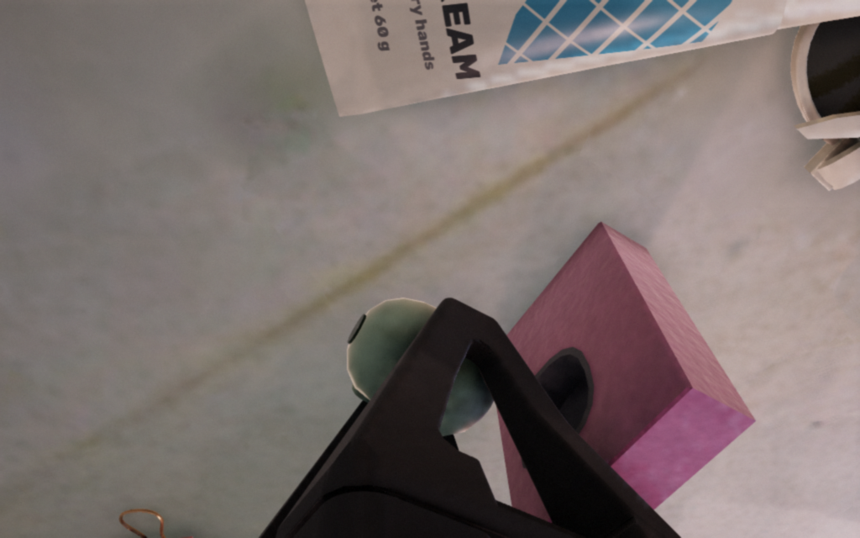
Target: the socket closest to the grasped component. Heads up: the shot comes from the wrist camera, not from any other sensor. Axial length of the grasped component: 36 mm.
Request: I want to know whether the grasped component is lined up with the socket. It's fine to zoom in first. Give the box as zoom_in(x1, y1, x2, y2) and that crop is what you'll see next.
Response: zoom_in(260, 118, 680, 538)
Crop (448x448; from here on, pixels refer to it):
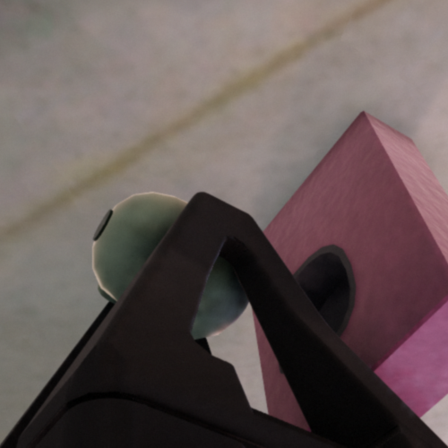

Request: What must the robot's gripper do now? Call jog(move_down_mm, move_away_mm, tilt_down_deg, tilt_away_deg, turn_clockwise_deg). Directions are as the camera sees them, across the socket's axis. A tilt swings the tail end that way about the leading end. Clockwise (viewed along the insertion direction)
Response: jog(-5.6, 6.3, 4, -6, 0)
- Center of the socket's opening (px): [310, 308]
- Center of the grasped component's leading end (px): [242, 304]
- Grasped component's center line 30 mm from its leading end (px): [126, 238]
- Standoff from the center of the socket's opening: 20.0 mm
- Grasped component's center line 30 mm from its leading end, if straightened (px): [123, 249]
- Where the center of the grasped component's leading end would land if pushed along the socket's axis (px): [313, 337]
